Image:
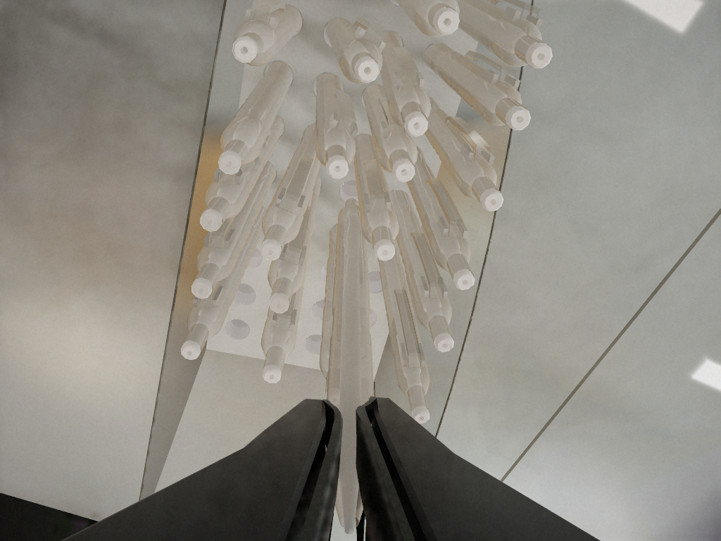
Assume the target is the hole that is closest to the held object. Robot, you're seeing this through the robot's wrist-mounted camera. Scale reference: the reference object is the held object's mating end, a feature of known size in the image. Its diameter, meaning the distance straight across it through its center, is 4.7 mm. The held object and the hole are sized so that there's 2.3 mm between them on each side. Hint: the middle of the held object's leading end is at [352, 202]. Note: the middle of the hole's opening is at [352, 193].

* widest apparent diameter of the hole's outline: 25 px
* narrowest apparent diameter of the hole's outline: 24 px
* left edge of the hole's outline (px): [340, 192]
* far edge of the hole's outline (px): [352, 205]
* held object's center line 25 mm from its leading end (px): [351, 230]
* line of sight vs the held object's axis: 20°
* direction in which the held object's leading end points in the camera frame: [-0.01, -0.45, 0.90]
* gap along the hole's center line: 17.7 mm
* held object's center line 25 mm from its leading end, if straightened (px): [351, 232]
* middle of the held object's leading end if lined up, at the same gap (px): [352, 211]
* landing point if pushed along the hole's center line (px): [352, 184]

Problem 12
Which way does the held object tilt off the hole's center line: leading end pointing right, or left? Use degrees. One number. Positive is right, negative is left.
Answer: 0

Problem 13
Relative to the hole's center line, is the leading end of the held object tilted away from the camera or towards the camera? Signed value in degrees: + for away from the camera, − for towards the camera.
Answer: +2

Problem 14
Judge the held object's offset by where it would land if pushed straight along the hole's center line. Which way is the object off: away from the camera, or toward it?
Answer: toward
